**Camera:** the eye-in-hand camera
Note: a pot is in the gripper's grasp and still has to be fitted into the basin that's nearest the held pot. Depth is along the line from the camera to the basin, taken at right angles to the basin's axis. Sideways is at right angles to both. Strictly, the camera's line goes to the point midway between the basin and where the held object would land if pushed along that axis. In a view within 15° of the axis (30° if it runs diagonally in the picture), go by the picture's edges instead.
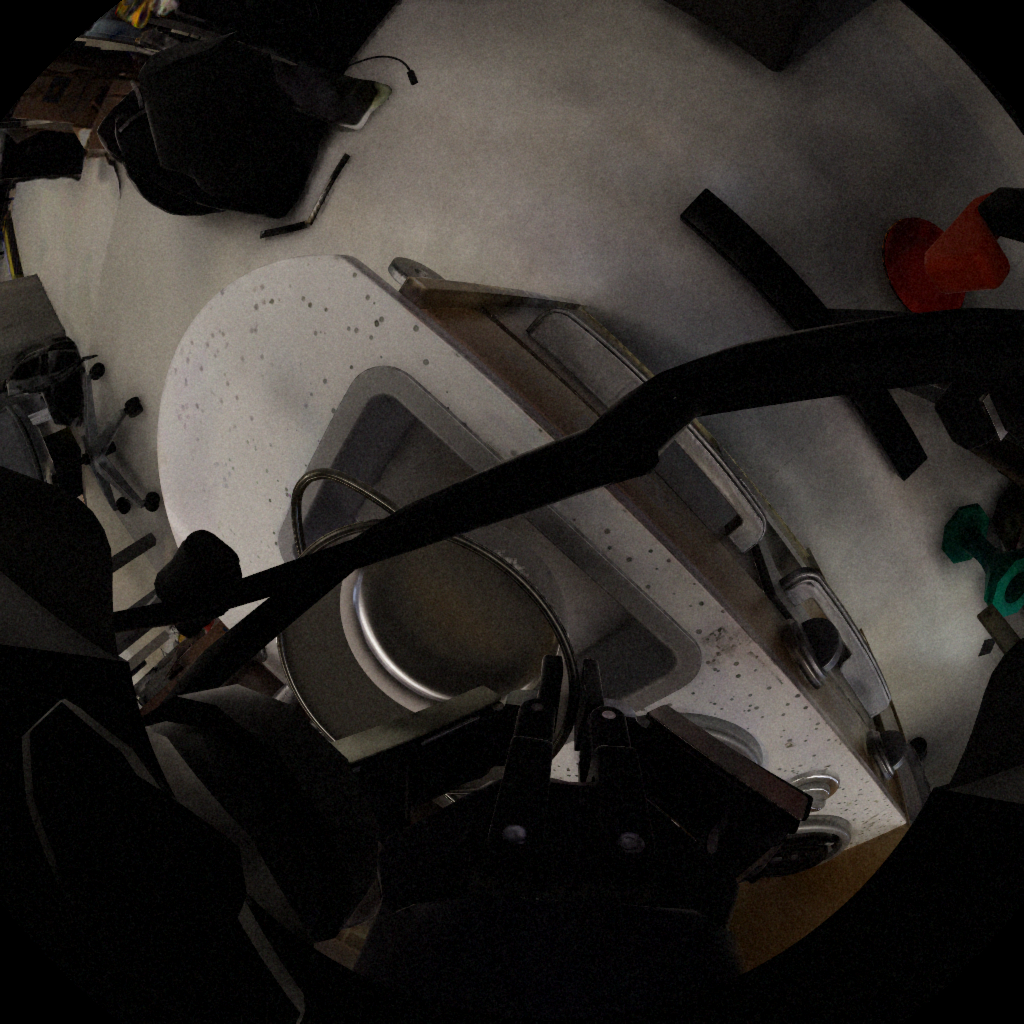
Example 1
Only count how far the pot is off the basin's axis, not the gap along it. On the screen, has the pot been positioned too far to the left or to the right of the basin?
It has been positioned too far to the right.
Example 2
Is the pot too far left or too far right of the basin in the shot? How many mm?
Right, 1.2 mm
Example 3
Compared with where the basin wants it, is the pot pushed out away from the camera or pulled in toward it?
Pulled in
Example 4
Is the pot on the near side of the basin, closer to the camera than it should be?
Yes
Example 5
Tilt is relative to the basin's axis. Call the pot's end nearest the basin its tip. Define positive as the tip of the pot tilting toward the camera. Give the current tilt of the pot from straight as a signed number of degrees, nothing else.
-16
